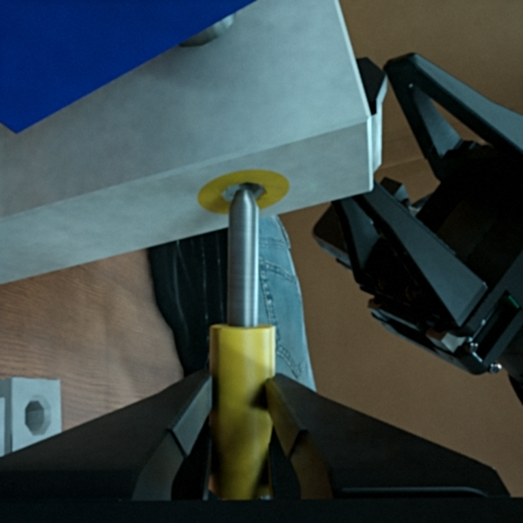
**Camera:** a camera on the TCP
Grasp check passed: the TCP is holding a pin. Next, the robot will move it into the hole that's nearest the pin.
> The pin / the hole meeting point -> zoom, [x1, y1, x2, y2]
[140, 130, 330, 320]
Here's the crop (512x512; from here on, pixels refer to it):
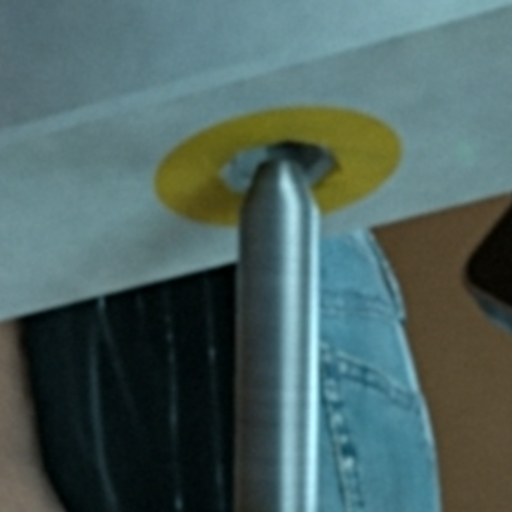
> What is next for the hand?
Swing the pin's tail end 10° right and 15° toward the camera, pivoting on its leading end. Move the pin 0.005 m away from the camera. Then push it straight in.
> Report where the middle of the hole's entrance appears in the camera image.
(278, 171)
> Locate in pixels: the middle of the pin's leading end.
(278, 162)
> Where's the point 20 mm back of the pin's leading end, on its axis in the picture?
(277, 363)
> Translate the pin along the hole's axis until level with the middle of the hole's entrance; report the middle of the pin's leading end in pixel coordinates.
(276, 150)
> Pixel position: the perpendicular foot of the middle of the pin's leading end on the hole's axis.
(280, 182)
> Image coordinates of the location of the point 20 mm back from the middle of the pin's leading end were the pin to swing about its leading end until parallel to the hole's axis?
(311, 350)
